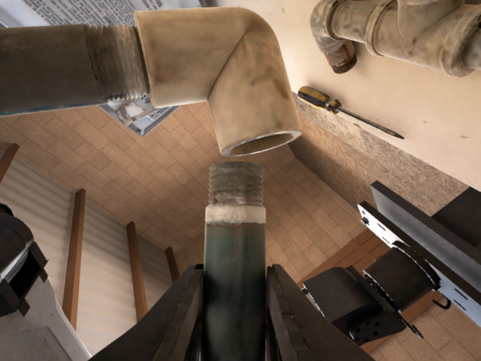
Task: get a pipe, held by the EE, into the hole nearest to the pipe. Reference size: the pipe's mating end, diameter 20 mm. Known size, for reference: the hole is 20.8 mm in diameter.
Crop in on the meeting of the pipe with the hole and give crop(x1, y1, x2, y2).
crop(100, 91, 370, 361)
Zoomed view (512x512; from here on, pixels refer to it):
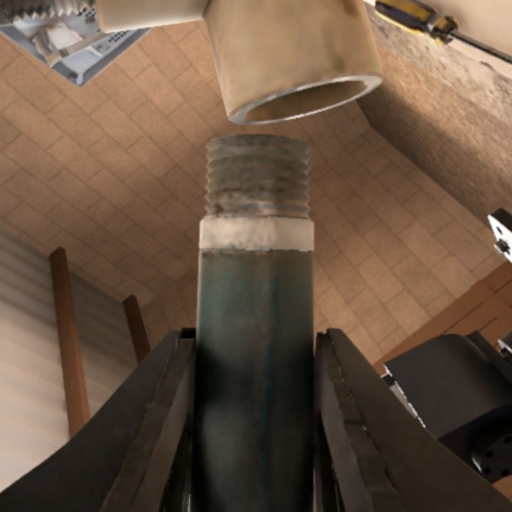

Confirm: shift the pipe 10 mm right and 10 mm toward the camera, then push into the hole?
Not yet. Swing the pipe's tail end 14.4° right and 5.9° away from the camera, pivoting on its leading end. Then make that move, and slide it straight in.
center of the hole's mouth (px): [305, 102]
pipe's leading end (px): [258, 145]
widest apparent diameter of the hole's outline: 123 px
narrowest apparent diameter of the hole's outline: 23 px
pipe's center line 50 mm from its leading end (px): [253, 423]
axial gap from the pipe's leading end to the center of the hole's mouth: 4 mm
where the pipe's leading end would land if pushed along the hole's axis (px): [253, 126]
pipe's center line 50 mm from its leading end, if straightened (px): [323, 407]
